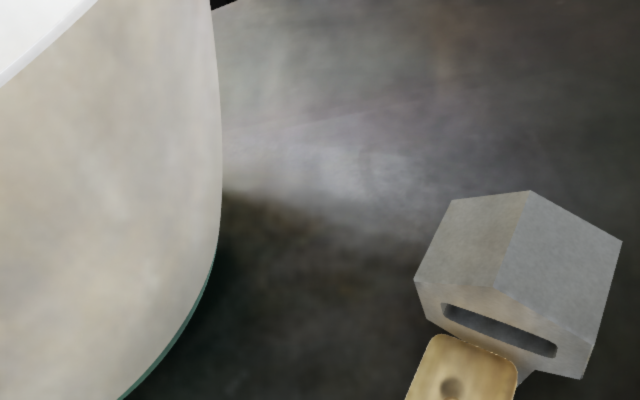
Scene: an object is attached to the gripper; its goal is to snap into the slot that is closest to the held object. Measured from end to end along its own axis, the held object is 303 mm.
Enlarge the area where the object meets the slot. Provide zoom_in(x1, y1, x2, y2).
zoom_in(330, 160, 570, 400)
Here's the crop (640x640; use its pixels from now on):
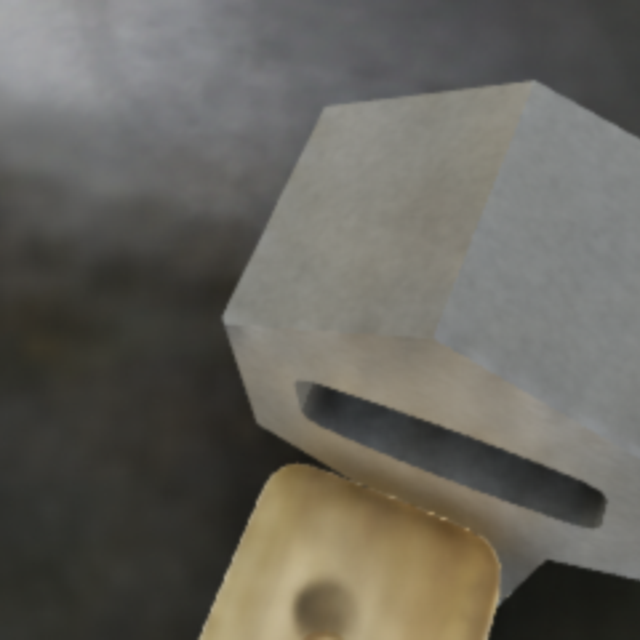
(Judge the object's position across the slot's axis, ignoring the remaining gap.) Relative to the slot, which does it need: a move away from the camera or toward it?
toward
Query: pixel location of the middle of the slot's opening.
(441, 452)
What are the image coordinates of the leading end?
(389, 503)
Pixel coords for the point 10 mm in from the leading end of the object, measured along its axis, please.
(357, 589)
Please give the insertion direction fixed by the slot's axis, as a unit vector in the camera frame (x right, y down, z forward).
[0.49, -0.76, 0.42]
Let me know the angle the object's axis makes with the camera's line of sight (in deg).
73
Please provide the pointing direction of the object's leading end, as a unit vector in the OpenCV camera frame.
[0.48, -0.77, 0.42]
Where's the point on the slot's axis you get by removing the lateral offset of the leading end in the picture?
(437, 461)
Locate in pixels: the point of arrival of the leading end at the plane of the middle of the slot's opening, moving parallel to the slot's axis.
(392, 495)
